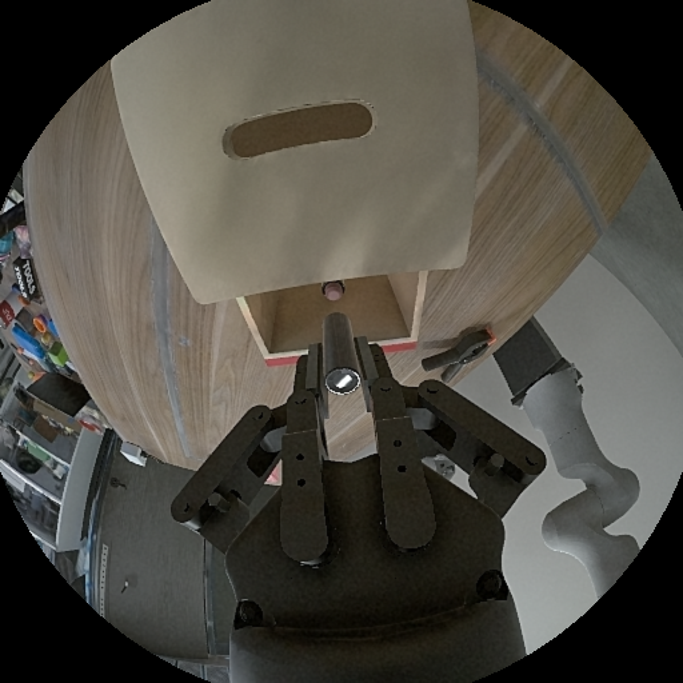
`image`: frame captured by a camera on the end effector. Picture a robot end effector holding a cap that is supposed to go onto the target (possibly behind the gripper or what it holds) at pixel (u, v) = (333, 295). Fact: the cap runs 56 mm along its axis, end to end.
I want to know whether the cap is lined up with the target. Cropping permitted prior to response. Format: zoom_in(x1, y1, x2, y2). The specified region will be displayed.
zoom_in(270, 260, 410, 400)
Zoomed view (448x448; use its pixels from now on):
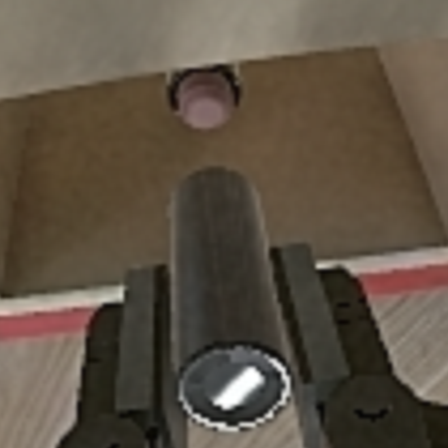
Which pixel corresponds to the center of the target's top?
[206, 114]
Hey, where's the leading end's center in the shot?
[214, 207]
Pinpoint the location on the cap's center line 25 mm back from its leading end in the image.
[221, 274]
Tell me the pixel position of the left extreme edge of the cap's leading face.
[170, 211]
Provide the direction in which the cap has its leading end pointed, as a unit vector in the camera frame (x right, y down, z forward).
[-0.07, -0.54, 0.84]
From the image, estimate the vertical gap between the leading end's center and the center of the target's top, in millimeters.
12.6
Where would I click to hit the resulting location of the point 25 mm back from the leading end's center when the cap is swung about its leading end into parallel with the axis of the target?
[221, 298]
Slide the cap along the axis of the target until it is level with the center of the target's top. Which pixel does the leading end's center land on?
[211, 168]
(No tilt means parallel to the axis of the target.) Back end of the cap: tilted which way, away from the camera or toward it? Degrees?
Toward the camera, 13.5°
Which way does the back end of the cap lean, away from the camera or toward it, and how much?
Toward the camera, 13.5 degrees.
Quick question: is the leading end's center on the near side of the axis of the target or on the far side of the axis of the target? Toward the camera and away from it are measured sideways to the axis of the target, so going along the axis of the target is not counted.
far side
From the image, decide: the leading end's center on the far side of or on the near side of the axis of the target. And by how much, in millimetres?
14.8 mm to the far side
